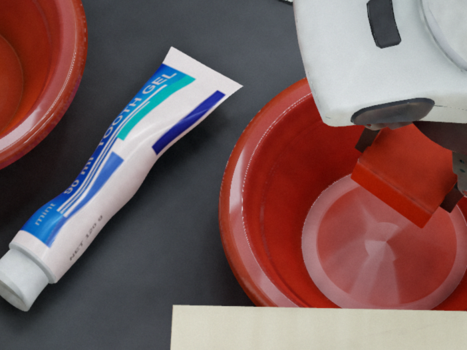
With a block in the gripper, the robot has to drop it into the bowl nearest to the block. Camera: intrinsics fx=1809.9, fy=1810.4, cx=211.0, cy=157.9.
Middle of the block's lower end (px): (411, 168)
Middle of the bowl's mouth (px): (388, 202)
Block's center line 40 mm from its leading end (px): (420, 152)
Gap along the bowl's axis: 8.8 mm
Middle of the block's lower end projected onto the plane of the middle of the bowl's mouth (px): (410, 176)
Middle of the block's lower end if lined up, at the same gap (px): (389, 195)

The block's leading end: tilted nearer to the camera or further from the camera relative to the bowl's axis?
Further

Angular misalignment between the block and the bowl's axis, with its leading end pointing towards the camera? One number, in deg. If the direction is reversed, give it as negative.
-15

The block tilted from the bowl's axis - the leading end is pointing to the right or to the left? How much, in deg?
Left, 5°

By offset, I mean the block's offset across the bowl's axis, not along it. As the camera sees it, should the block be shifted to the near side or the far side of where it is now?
the near side

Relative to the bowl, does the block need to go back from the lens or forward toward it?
Forward toward the lens, 17.0 mm.

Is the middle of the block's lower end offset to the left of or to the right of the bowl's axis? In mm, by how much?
Right, 9.7 mm

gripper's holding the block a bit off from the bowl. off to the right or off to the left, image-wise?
to the right
